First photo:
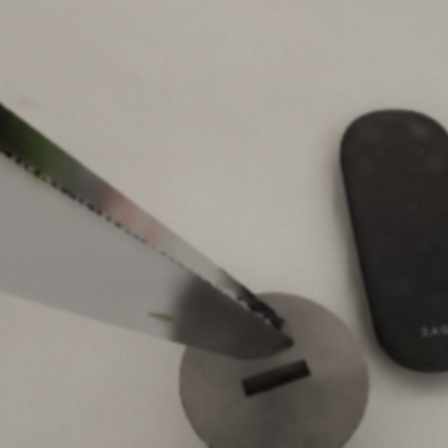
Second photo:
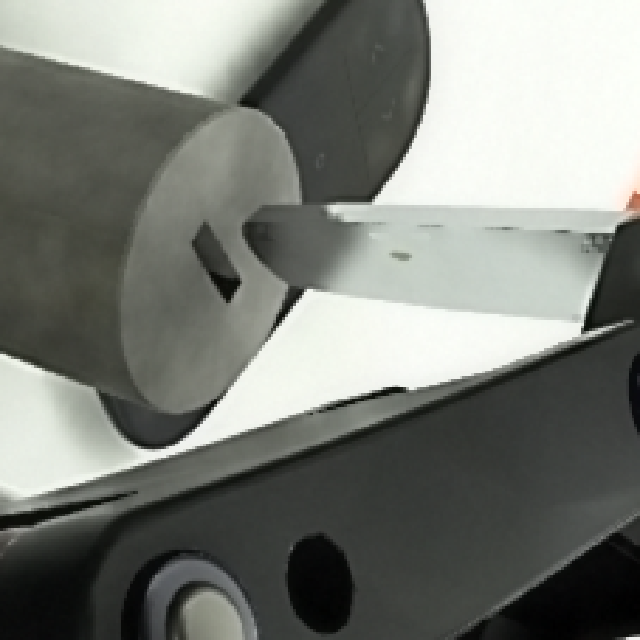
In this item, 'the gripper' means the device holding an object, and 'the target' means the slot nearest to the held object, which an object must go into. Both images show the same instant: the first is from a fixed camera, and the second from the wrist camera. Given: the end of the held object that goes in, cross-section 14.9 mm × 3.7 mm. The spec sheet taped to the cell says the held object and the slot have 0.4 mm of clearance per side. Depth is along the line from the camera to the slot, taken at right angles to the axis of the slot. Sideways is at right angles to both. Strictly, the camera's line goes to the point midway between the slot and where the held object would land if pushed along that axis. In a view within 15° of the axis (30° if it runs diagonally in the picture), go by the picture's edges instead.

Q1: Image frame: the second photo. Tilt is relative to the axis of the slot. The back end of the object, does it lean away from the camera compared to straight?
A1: No

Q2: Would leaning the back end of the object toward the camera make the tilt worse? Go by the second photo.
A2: Yes

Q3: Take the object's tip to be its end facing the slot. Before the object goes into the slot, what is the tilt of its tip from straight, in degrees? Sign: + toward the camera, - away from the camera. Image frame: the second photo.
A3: -28°

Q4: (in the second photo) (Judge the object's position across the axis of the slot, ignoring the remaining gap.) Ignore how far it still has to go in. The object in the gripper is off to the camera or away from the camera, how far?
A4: Away from the camera, 3.7 mm.

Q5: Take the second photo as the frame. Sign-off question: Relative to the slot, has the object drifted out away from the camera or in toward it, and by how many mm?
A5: Out away from the camera, 3.7 mm

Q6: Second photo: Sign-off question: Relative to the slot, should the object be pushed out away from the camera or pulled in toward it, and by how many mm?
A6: In toward the camera, 3.7 mm

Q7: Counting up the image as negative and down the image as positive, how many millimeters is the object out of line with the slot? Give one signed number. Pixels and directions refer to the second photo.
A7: -4.1 mm

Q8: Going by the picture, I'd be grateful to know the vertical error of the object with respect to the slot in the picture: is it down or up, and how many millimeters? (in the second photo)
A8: Up, 4.1 mm

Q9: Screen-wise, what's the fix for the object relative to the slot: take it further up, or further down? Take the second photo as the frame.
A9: Take it further down on the screen.

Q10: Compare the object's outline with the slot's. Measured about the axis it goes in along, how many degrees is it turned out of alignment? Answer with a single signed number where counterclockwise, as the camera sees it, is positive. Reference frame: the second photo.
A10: -9 degrees

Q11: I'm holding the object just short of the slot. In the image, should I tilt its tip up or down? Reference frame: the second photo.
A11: Up

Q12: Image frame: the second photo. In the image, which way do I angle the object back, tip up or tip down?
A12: Tip up
